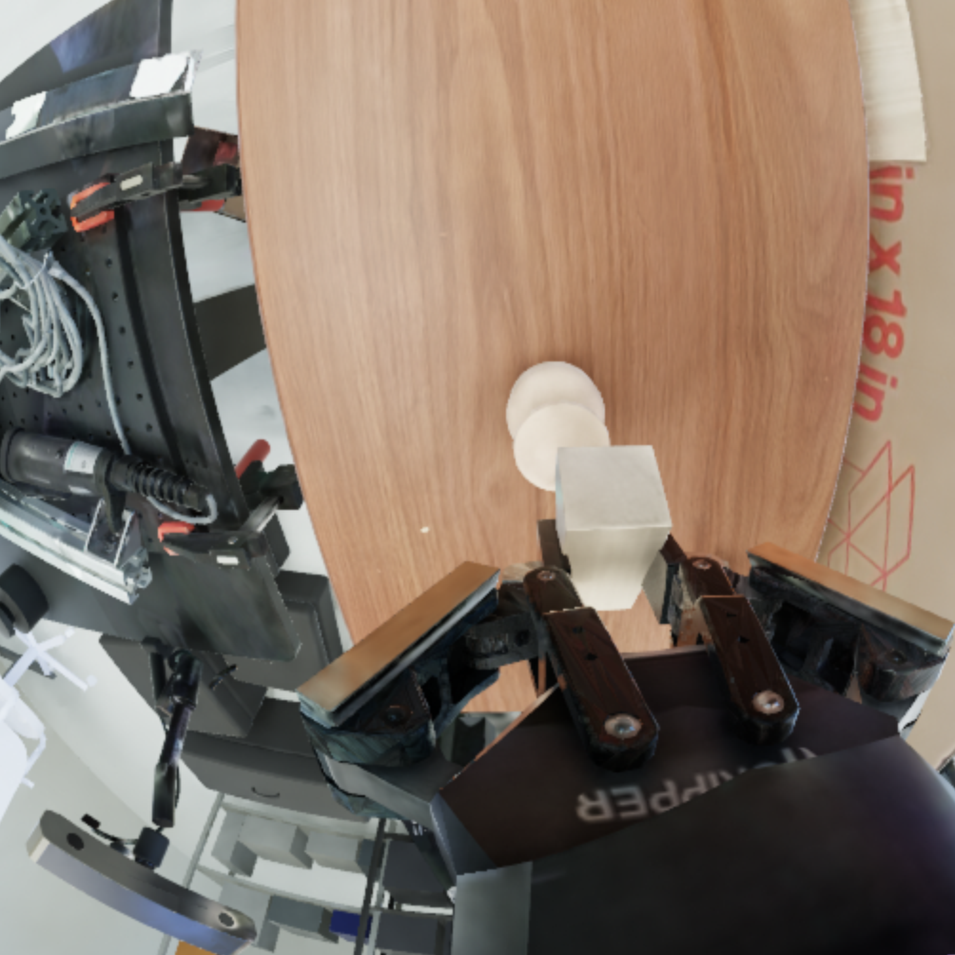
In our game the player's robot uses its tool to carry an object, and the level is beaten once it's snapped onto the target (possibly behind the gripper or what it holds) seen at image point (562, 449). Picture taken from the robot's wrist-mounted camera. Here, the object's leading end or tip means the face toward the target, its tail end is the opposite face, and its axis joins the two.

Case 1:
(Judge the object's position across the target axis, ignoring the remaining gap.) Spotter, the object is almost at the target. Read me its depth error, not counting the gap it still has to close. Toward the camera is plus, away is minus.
-3.0 mm
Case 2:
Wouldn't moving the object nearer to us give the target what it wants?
Yes
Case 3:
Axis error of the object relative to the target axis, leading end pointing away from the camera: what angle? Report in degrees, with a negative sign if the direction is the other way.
-26
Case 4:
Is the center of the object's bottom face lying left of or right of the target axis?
right
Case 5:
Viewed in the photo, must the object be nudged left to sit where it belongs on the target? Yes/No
Yes
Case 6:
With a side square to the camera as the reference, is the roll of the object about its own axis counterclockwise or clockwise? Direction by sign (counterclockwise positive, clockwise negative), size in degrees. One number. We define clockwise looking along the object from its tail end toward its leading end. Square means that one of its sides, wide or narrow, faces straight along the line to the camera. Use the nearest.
-11
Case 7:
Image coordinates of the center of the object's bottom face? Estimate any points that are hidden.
[594, 501]
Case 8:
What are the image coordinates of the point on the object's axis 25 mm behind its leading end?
[602, 566]
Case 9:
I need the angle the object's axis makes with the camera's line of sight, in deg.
57 deg
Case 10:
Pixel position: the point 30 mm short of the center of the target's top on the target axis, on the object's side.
[568, 484]
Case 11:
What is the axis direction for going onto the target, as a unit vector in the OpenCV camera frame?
[0.03, -0.42, 0.91]
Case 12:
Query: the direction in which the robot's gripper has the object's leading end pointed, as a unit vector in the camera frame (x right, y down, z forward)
[-0.01, -0.77, 0.63]
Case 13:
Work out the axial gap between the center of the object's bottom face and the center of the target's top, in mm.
40.5 mm
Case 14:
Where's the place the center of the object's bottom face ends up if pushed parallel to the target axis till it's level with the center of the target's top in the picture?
[581, 452]
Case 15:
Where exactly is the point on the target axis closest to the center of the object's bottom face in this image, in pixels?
[570, 499]
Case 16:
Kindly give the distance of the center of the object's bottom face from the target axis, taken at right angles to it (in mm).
8.2 mm
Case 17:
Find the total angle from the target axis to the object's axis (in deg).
26 deg
